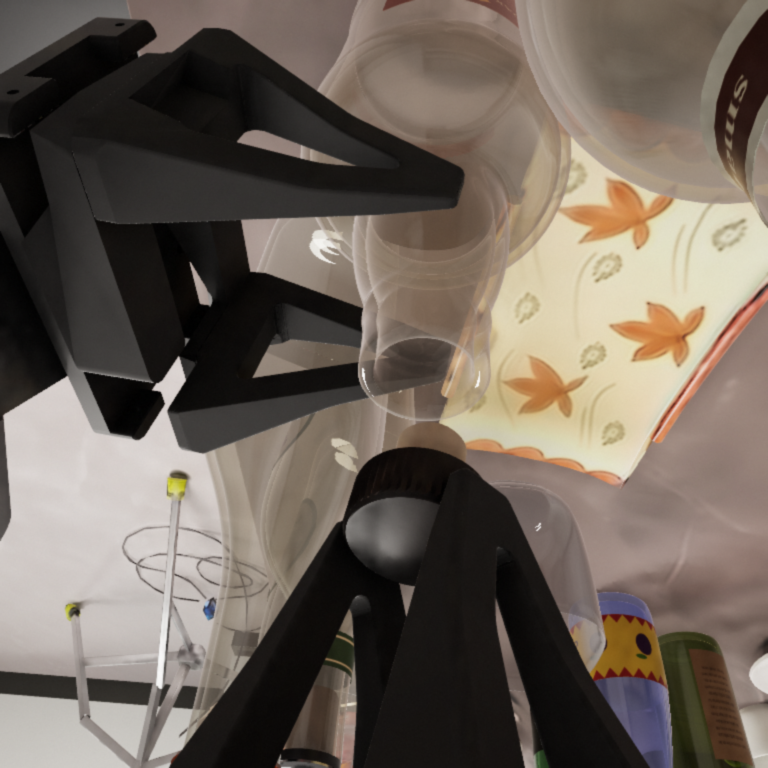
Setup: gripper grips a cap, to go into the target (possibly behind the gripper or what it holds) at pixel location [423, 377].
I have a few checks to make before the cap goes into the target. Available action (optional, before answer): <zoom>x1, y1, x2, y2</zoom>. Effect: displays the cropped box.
<zoom>260, 290, 630, 660</zoom>
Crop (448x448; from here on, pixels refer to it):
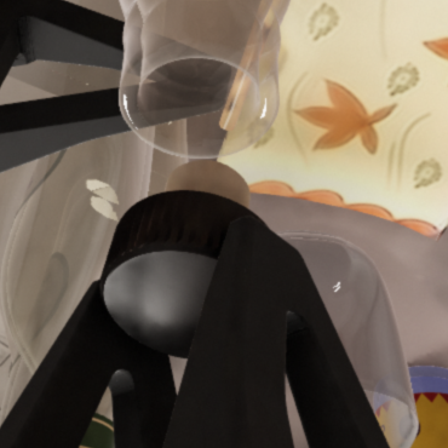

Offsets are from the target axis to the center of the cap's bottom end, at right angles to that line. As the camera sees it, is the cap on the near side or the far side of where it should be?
the far side

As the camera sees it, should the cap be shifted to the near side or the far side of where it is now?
the near side

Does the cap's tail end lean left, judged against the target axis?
Yes

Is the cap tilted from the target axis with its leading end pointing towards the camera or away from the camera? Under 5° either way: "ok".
Away

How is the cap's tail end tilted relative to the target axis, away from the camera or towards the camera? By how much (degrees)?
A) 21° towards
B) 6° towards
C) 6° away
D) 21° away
B

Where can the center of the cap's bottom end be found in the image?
(208, 188)

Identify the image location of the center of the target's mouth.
(198, 106)

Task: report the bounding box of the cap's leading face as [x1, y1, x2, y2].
[167, 156, 250, 218]

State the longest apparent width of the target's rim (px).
123 px

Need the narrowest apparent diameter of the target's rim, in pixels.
88 px

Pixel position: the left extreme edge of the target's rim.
(136, 103)

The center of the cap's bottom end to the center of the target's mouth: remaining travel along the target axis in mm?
13.1 mm

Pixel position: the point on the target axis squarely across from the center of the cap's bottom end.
(195, 157)

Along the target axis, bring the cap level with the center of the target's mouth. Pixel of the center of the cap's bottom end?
(210, 137)

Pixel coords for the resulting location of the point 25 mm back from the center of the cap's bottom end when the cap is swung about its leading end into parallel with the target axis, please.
(204, 308)
